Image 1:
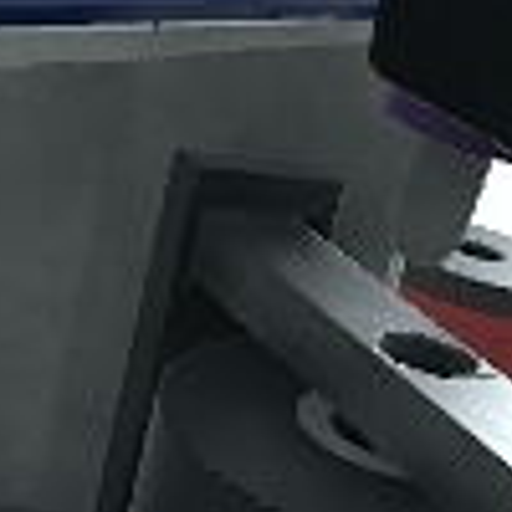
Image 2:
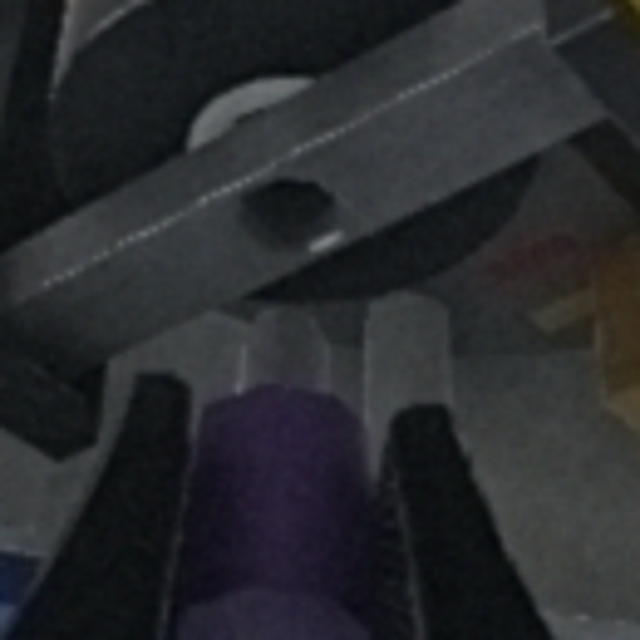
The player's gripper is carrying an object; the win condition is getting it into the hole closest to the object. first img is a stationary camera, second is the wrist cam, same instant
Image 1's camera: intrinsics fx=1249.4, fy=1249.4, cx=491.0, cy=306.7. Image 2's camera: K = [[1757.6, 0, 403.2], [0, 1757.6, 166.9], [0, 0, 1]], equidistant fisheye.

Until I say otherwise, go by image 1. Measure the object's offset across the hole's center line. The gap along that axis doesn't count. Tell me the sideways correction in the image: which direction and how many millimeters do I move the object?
Right, 4.3 mm
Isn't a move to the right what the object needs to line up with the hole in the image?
Yes
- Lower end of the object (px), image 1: (415, 256)
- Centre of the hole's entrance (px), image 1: (427, 354)
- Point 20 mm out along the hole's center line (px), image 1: (480, 183)
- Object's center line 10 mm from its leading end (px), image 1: (447, 170)
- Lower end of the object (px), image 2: (285, 324)
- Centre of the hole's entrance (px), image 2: (291, 217)
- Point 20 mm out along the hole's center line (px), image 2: (284, 379)
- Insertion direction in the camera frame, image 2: [-0.01, -0.74, 0.67]
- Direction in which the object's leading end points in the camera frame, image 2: [-0.01, -0.70, 0.71]
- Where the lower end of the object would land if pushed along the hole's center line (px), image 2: (289, 244)
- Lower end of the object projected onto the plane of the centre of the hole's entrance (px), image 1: (390, 342)
